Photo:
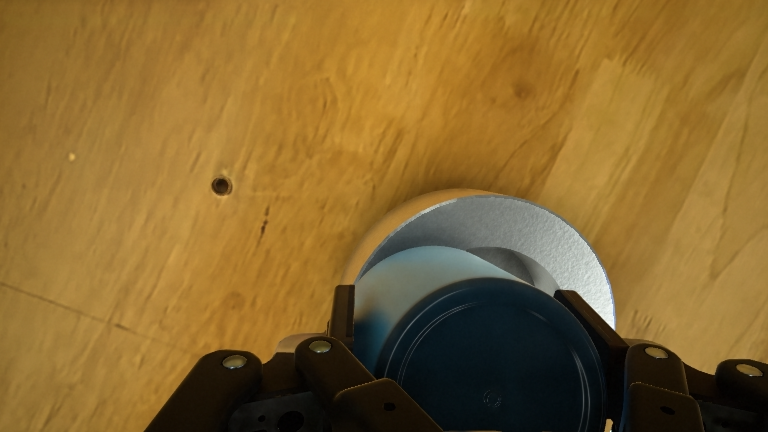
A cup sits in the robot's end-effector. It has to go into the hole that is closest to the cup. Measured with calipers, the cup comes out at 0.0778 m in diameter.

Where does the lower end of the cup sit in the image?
(434, 344)

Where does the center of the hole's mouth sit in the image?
(483, 337)

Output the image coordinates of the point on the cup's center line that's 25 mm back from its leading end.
(446, 355)

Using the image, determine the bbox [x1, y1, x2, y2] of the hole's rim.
[393, 246, 569, 424]

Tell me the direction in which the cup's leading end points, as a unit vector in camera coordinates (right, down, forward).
[-0.06, 0.11, 0.99]

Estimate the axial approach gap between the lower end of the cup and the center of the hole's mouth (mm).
15.8

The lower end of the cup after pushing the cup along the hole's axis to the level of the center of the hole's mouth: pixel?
(425, 331)

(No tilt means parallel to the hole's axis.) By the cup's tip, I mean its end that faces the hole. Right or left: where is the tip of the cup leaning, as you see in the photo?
right

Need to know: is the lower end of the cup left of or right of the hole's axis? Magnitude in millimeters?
26.0 mm left

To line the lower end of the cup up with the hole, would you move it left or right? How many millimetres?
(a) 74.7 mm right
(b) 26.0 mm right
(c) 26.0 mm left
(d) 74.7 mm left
b

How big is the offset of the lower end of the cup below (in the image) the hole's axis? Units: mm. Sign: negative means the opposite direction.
-4.3

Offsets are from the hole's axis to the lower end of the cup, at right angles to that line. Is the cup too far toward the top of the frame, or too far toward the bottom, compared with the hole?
Too far toward the top

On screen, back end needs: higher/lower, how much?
Lower, 13°
